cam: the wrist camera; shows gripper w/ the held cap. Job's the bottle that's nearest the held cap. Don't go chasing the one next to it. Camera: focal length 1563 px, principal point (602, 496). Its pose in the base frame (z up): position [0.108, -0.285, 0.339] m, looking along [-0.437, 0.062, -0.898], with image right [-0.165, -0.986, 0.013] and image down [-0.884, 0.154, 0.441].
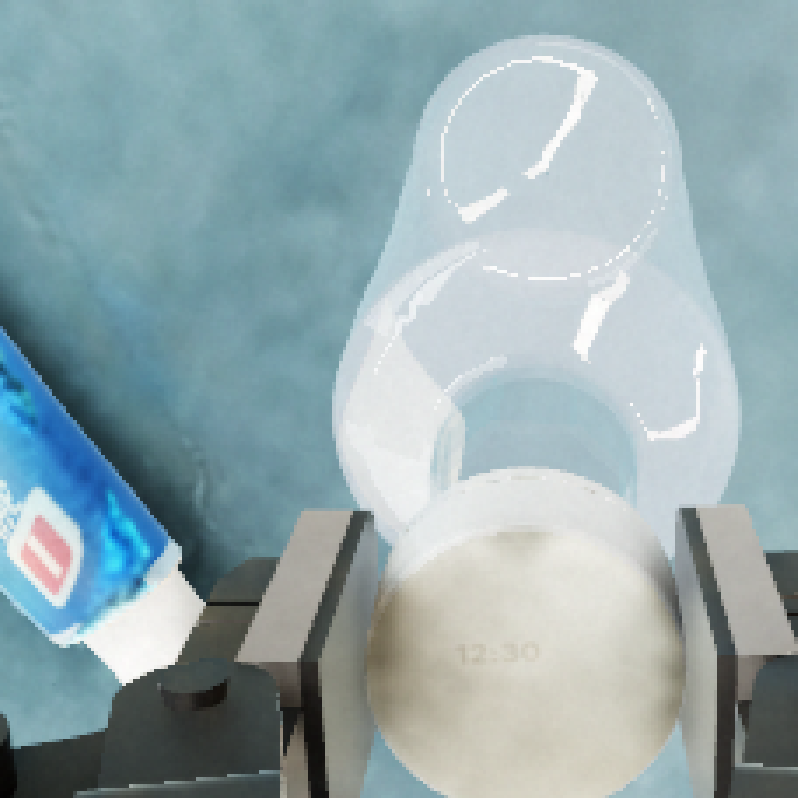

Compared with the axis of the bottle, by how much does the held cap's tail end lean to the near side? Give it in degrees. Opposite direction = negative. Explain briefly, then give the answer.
If it were straight, the held cap would be seen about 30° from end-on
It's seen about 25° from end-on
Its tail end leans 30 - 25 = 5° to the near side, so its leading end points to the far side
=> +5
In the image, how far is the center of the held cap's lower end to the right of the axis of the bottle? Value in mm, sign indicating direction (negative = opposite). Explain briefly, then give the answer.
Leading end at (529, 605), bottle at (533, 516)
Gap along the axis ≈ 21.5 mm
Pushed straight on, it lands at (534, 514)
Its miss has a component of 1.1 px right
Scale that way ≈ 8.42 px/mm
Offset = 1.1 / 8.42 = 0.1 mm
=> +0.1
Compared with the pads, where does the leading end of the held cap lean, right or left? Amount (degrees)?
0°
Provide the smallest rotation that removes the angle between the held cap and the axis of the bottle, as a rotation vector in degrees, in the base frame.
[-2, -5, 0]
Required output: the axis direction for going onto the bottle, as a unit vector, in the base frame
[0.00, 0.00, -1.00]
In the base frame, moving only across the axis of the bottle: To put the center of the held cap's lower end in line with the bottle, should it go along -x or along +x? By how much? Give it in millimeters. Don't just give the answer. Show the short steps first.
Move right ≈ -0.1 mm, along [-0.24, -0.97, 0.00]
Move to the far side ≈ 0.3 mm, along [-0.97, 0.24, 0.00]
x: -0.1 × -0.24 + 0.3 × -0.97 = -0.3 mm
=> 0.3 mm -x
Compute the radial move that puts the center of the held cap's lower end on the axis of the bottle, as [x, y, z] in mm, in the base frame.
[-0.3, 0.2, 0.0]
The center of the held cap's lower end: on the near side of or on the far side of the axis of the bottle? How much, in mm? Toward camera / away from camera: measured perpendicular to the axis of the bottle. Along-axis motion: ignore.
0.3 mm to the near side
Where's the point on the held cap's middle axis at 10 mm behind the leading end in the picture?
(527, 646)
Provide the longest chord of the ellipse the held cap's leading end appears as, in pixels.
296
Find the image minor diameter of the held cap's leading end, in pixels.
268
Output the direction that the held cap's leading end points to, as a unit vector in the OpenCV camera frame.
[-0.03, -0.35, 0.94]
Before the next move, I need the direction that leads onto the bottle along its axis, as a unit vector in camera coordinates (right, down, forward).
[-0.01, -0.44, 0.90]
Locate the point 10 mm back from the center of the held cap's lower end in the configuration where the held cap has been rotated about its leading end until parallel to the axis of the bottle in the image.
(526, 654)
